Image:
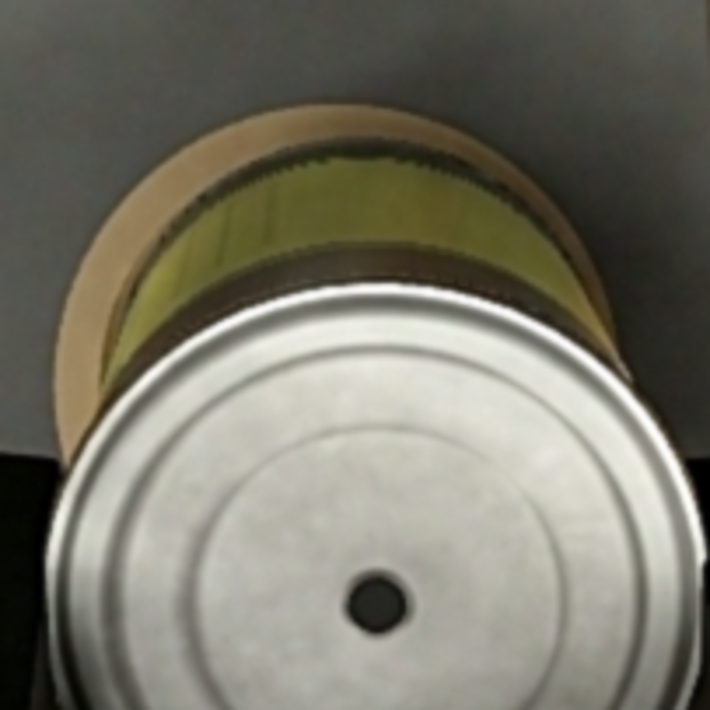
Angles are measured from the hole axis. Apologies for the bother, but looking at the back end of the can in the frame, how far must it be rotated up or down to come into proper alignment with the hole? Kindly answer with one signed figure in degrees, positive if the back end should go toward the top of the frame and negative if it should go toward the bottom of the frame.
+7°

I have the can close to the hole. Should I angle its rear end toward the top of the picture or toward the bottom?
Top

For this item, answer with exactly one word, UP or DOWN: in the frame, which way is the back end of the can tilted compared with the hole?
DOWN

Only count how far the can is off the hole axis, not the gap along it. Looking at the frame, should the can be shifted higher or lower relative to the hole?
Lower

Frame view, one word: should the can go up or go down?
down

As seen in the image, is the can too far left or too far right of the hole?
Too far right

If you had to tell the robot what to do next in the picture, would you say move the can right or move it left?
I'd say move it left.
